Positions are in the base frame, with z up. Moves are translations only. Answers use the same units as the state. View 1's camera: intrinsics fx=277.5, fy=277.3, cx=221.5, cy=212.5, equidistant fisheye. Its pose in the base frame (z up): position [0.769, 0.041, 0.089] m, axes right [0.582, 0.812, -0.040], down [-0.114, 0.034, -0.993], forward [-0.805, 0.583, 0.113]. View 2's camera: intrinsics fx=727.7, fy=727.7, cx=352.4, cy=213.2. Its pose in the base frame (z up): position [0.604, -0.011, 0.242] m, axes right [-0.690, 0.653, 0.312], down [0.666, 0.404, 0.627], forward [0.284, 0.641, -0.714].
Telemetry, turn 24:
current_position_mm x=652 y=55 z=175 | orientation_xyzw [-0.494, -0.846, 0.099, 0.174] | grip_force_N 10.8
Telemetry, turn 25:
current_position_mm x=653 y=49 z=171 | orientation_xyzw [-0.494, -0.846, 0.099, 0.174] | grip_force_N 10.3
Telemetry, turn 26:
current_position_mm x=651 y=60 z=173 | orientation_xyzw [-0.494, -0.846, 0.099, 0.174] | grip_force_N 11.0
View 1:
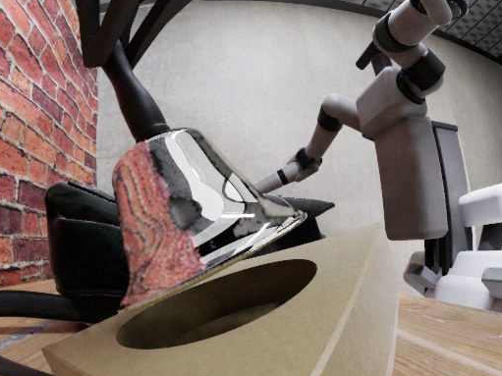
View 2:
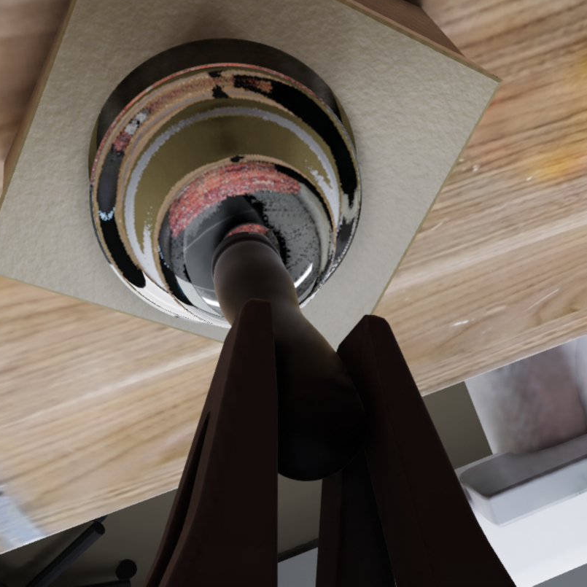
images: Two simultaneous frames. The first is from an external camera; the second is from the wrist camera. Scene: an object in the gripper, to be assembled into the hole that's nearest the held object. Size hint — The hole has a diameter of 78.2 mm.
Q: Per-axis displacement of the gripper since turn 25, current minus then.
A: x=-2 y=11 z=2

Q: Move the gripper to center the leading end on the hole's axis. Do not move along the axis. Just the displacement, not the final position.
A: x=-3 y=-3 z=-1
